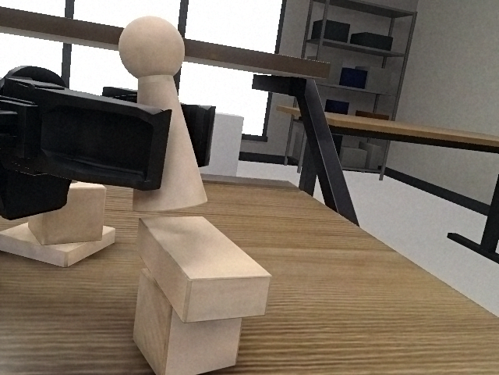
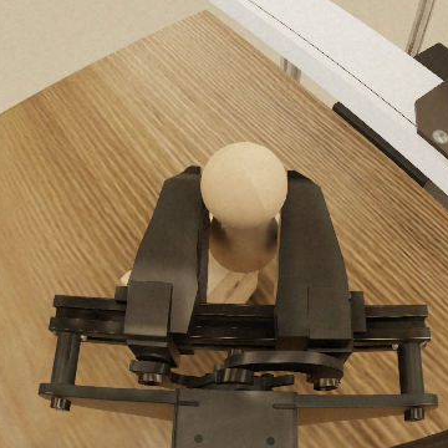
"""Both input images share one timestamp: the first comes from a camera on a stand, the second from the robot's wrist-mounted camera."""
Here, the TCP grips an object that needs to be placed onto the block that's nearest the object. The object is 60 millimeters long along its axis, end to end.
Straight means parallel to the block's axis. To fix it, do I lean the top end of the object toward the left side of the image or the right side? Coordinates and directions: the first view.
Right side
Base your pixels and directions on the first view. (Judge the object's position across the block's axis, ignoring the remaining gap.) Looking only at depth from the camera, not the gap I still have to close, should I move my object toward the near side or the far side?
Toward the far side.
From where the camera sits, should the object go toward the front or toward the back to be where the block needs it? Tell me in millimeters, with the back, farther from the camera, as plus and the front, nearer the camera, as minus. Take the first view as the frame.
+10.5 mm
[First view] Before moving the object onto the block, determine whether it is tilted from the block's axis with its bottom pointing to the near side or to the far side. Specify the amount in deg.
7 degrees to the near side
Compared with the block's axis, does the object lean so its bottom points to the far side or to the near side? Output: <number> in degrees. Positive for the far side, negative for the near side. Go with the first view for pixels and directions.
-7
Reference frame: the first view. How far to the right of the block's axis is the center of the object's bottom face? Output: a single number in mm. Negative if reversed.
-10.8
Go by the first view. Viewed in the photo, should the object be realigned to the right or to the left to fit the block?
Right
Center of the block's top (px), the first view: (198, 242)
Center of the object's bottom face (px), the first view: (170, 206)
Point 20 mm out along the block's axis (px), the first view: (204, 188)
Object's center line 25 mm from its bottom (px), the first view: (161, 129)
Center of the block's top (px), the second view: (204, 246)
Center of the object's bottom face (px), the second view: (243, 237)
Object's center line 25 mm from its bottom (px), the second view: (244, 215)
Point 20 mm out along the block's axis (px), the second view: (200, 218)
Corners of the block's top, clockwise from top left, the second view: (118, 279), (230, 175), (286, 214), (174, 330)
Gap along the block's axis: 15.2 mm
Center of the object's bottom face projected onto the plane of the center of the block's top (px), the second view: (243, 258)
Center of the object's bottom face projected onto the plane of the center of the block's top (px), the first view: (165, 249)
